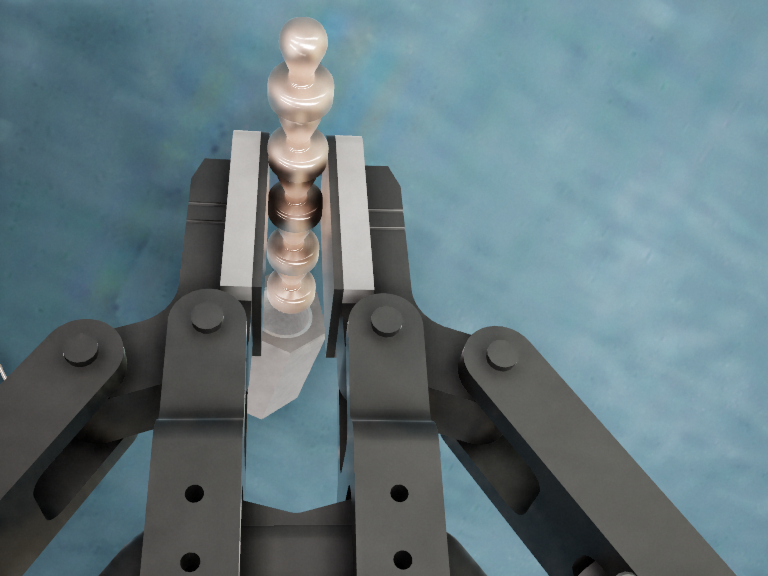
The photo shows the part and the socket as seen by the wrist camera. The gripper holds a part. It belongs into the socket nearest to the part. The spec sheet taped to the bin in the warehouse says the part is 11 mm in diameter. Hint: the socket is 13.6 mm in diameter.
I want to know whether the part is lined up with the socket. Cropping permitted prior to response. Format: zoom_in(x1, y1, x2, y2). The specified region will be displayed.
zoom_in(170, 120, 420, 370)
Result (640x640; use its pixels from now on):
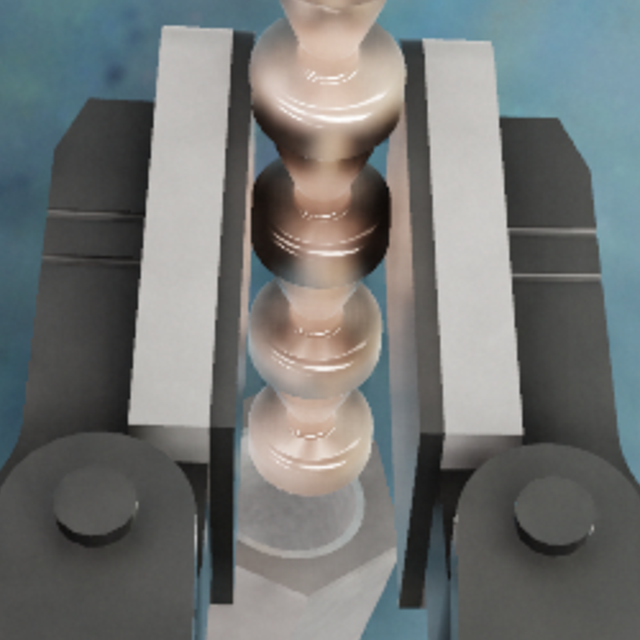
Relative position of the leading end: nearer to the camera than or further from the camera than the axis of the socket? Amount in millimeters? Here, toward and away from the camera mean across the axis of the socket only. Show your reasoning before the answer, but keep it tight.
Leading end at (309, 445), socket at (283, 490)
Gap along the axis ≈ 5.9 mm
Pushed straight in, it lands at (293, 486)
Its miss has a component of 7.5 px further from the camera
Scale that way ≈ 8.21 px/mm
Offset = 7.5 / 8.21 = 0.9 mm
Answer: Further, 0.9 mm
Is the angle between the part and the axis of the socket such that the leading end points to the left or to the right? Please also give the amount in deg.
Right, 10°
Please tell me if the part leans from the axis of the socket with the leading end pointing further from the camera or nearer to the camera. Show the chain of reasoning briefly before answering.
Leading end at (309, 445)
50 mm back along its center line: (327, 86)
If it were straight, that would be at (481, 24)
The difference has a component of 94.8 px nearer to the camera
At about 8.41 px/mm, that's 94.8 / 8.41 = 11.3 mm
Its tail end leans asin(11.3 / 50) = 13° that way, so its leading end points further from the camera
Answer: Further
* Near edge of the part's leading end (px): (291, 496)
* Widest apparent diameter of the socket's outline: 150 px
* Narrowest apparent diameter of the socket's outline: 112 px
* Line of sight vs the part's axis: 31°
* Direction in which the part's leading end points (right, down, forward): [-0.11, 0.52, 0.85]
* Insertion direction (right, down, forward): [-0.33, 0.63, 0.70]
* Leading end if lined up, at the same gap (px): (300, 450)
